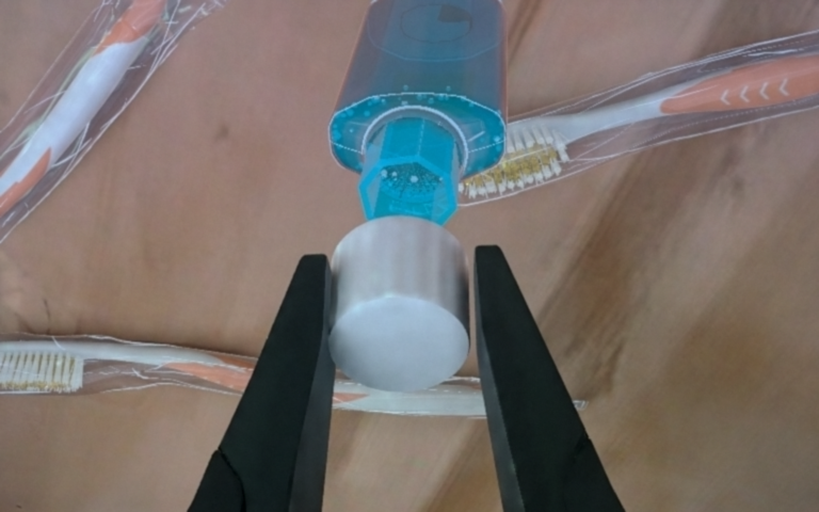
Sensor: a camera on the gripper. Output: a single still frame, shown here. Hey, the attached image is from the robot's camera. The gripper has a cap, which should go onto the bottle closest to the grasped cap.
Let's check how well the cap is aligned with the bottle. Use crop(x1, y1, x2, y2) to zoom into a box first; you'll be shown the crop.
crop(200, 100, 500, 400)
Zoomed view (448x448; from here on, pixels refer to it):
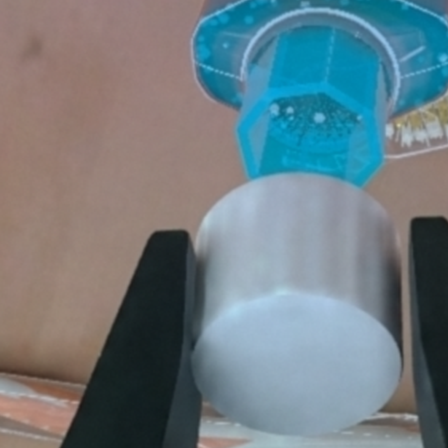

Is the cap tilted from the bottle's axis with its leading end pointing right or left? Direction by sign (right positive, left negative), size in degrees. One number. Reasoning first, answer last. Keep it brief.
Leading end at [298, 250]
10 mm back along its center line: [297, 313]
If it were straight, that would be at [289, 305]
The difference has a component of 8.9 px right
At about 9.37 px/mm, that's 8.9 / 9.37 = 0.9 mm
Its rear end leans asin(0.9 / 10) = 5° that way, so its leading end points left
Answer: -5

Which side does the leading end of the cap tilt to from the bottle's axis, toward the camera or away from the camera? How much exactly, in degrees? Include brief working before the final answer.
If it were straight, the cap would be seen about 37° from end-on
It's seen about 43° from end-on
Its rear end leans 43 - 37 = 6° away from the camera, so its leading end points toward the camera
Answer: 6° toward

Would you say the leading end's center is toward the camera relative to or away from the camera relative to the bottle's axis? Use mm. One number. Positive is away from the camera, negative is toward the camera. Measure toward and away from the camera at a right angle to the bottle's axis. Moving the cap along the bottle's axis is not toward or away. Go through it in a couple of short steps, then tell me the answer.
Leading end at [298, 250], bottle at [310, 146]
Gap along the axis ≈ 14.7 mm
Pushed straight on, it lands at [309, 178]
Its miss has a component of 32.1 px away from the camera
Scale that way ≈ 6.98 px/mm
Offset = 32.1 / 6.98 = 4.6 mm
Answer: 4.6
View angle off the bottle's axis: 32°
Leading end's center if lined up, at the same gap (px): [298, 216]
